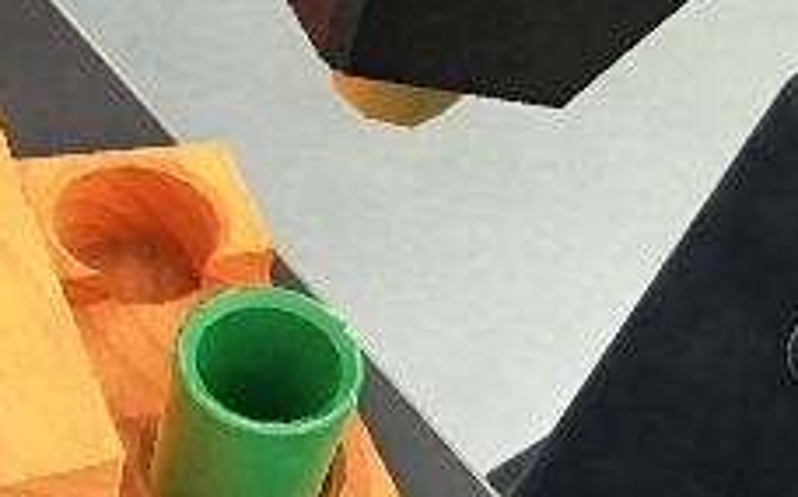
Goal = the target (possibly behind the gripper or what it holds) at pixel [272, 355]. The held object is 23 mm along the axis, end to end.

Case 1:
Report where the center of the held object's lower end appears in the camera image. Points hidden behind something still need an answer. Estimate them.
(389, 89)

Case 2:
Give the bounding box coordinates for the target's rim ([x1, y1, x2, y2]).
[190, 294, 350, 421]

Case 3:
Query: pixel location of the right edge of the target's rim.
(350, 378)

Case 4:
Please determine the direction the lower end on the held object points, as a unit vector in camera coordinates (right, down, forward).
[-0.35, 0.60, 0.72]

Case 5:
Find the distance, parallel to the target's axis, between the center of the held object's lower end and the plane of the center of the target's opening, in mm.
34.8 mm

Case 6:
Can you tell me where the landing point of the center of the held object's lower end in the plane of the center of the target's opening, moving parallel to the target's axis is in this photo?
(298, 365)

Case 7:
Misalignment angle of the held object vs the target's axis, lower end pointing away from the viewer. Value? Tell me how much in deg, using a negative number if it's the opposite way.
1

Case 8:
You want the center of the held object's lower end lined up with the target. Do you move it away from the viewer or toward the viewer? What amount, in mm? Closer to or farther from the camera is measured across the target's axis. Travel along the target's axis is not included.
0.3 mm away
